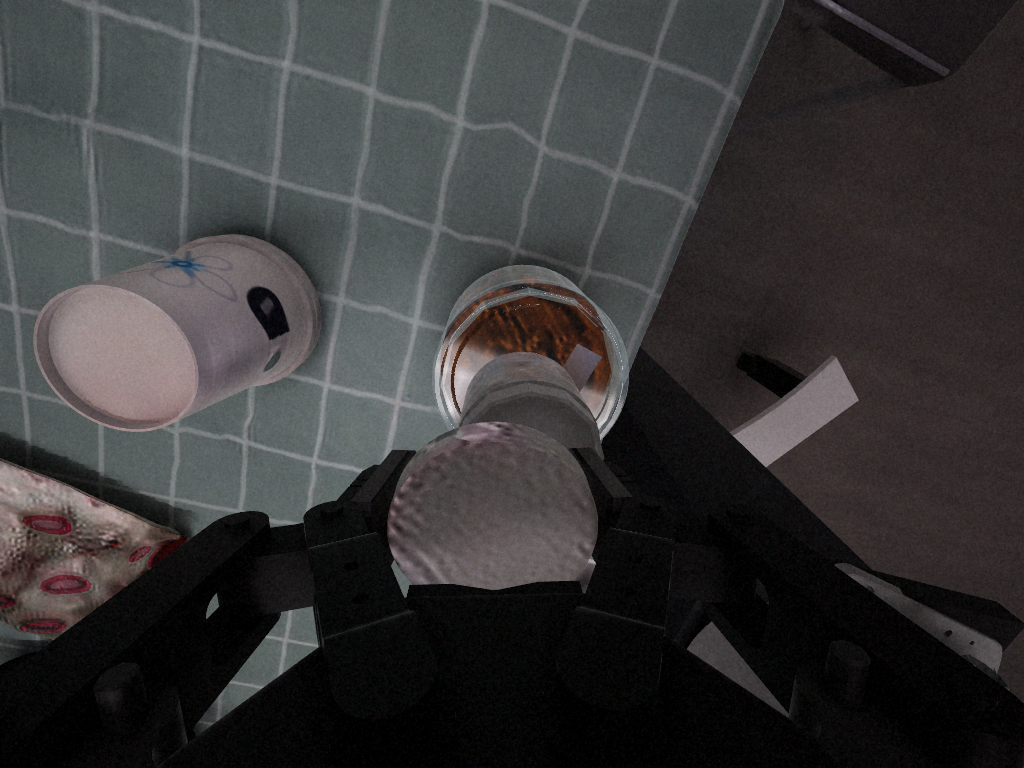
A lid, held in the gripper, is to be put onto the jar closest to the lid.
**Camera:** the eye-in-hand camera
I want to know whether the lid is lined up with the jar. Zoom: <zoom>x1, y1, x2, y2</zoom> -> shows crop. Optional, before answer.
<zoom>290, 220, 700, 630</zoom>
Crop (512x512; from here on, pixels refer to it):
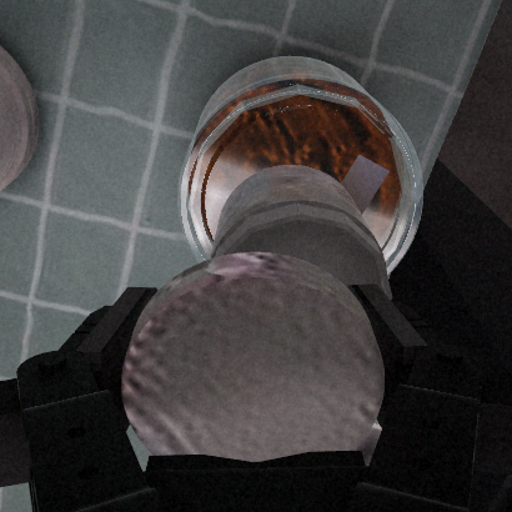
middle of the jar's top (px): (299, 300)
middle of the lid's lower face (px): (253, 361)
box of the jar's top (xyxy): [208, 215, 390, 376]
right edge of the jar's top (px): (392, 292)
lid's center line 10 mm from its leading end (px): (254, 391)
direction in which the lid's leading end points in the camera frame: [-0.04, -0.37, 0.93]
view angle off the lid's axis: 36°
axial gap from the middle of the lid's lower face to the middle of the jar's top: 25.1 mm
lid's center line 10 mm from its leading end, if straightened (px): (254, 390)
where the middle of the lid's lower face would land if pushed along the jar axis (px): (253, 304)
